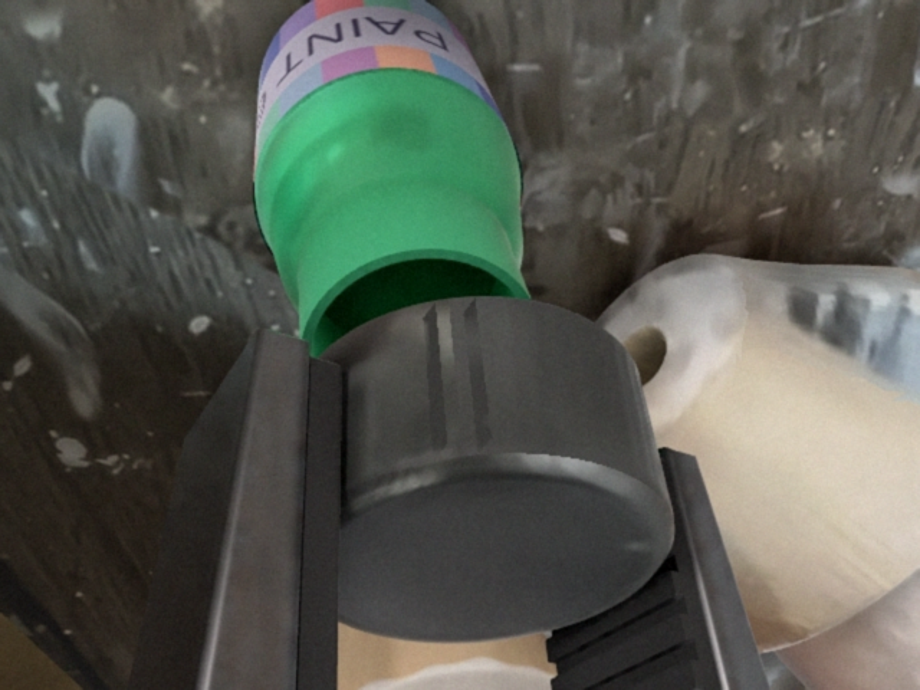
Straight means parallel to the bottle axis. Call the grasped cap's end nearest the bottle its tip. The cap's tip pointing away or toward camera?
toward

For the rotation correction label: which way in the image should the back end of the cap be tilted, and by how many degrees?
Right, 6°

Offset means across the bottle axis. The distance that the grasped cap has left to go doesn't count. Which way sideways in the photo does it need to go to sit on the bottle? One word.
left

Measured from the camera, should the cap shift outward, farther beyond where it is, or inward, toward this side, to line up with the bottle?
Outward

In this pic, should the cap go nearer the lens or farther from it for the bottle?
Farther

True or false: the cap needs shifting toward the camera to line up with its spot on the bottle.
False
